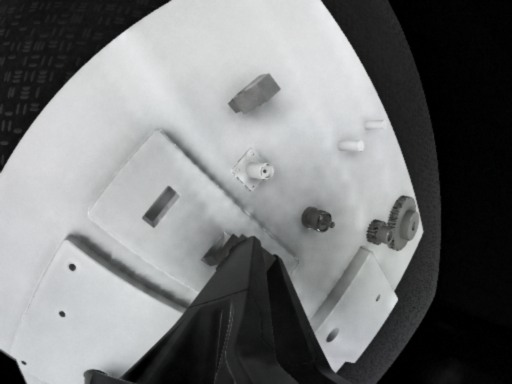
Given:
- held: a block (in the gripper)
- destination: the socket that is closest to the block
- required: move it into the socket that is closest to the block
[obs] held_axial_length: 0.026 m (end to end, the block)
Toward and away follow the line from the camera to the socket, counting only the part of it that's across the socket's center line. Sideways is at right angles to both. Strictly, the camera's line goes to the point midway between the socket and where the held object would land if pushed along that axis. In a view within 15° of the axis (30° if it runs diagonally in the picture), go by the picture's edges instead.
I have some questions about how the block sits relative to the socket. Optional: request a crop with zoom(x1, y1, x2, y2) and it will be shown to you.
zoom(170, 200, 270, 300)
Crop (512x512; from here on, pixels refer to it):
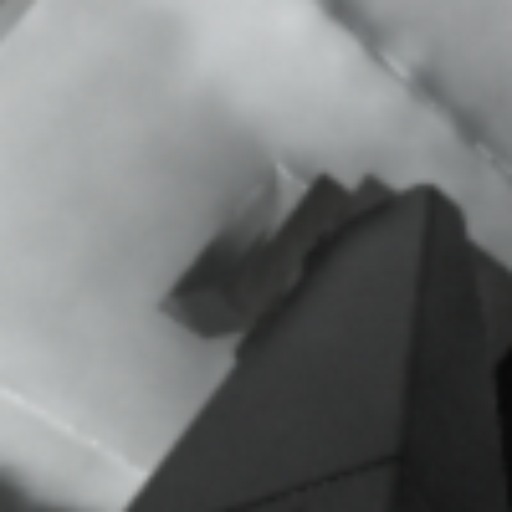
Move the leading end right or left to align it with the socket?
Left
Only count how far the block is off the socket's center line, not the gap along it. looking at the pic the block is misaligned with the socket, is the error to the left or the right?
to the right
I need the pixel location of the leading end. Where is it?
(301, 257)
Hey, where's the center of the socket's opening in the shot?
(251, 262)
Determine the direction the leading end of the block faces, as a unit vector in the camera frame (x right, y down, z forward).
[-0.50, -0.13, 0.86]
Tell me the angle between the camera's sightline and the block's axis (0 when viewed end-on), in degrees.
32.0°
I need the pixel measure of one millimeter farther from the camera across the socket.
8.6
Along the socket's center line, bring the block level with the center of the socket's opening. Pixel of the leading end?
(295, 251)
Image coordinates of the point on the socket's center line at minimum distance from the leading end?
(256, 268)
